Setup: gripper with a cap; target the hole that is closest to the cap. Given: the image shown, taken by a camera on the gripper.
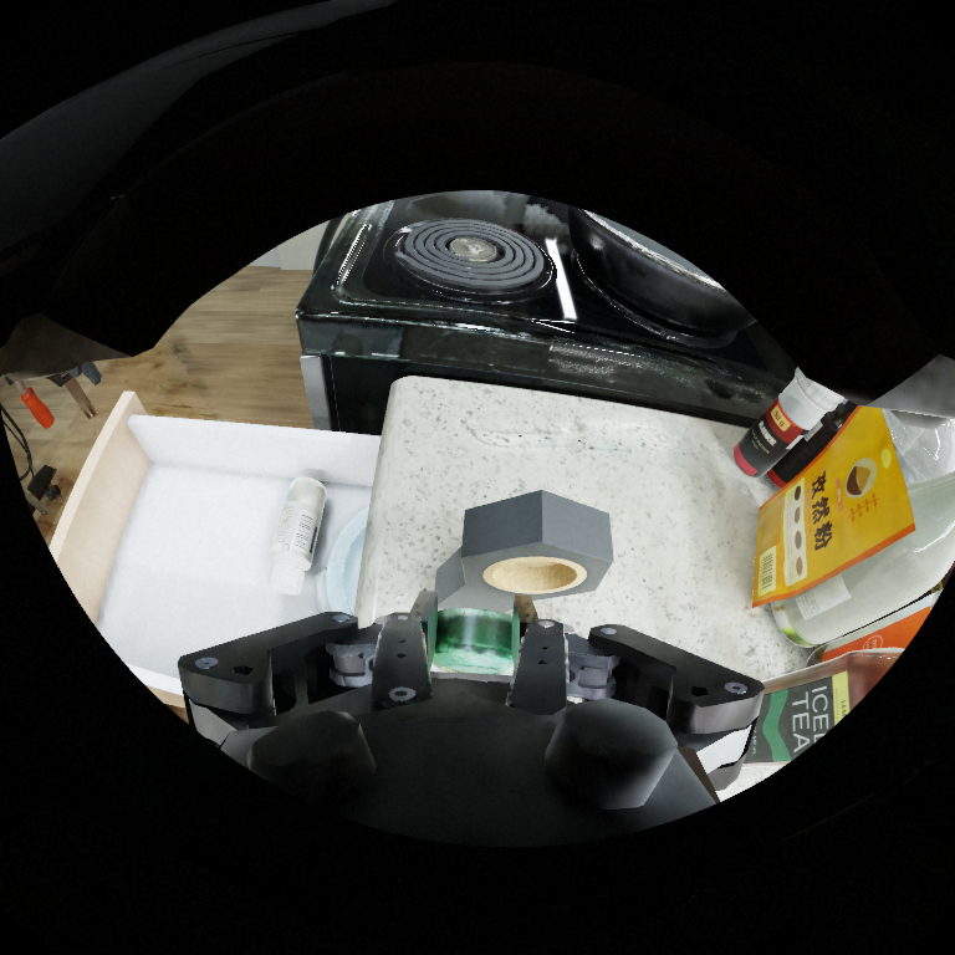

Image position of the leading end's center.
[475, 620]
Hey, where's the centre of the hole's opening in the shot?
[534, 577]
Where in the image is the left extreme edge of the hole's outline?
[492, 576]
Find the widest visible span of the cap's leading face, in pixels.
89 px
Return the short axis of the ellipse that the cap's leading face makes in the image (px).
23 px
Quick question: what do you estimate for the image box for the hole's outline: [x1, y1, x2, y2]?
[492, 560, 577, 590]
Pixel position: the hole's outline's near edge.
[537, 560]
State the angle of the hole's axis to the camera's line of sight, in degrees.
69°
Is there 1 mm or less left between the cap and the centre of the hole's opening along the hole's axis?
No
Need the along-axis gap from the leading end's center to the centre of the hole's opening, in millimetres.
26.6 mm
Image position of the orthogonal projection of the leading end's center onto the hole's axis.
[534, 629]
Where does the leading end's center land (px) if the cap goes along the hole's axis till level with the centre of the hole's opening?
[478, 565]
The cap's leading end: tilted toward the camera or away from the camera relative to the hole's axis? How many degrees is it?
0°
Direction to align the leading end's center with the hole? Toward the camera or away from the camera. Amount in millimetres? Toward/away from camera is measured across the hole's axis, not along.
Away, 14.2 mm
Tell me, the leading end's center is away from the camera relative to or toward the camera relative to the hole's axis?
Toward
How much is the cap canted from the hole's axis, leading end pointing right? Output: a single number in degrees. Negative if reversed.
+1
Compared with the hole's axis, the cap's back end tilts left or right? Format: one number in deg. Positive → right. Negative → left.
-1
